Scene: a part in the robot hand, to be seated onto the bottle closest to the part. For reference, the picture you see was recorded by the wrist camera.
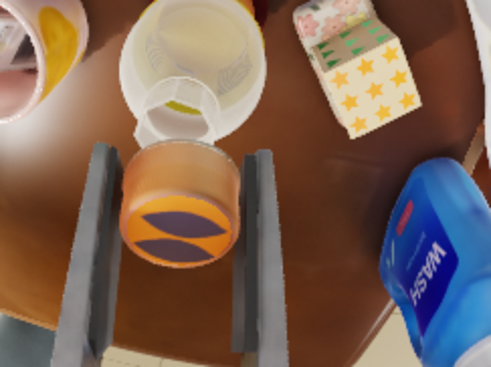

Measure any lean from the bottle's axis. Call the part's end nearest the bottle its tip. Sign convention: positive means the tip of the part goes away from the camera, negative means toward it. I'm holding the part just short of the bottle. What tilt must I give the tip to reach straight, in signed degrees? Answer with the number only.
5
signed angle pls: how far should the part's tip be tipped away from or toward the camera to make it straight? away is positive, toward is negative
+5°
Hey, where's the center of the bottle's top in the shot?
x=174, y=134
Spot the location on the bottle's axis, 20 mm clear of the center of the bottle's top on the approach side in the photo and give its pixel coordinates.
x=166, y=167
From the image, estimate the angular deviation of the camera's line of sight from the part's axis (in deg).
41 degrees
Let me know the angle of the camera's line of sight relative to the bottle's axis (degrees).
30 degrees
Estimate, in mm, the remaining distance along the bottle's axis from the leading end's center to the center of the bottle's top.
25 mm
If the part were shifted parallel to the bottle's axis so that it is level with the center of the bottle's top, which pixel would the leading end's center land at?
x=190, y=141
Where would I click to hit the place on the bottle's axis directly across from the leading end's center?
x=163, y=176
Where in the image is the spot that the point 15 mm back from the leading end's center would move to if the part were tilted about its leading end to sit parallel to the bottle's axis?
x=175, y=215
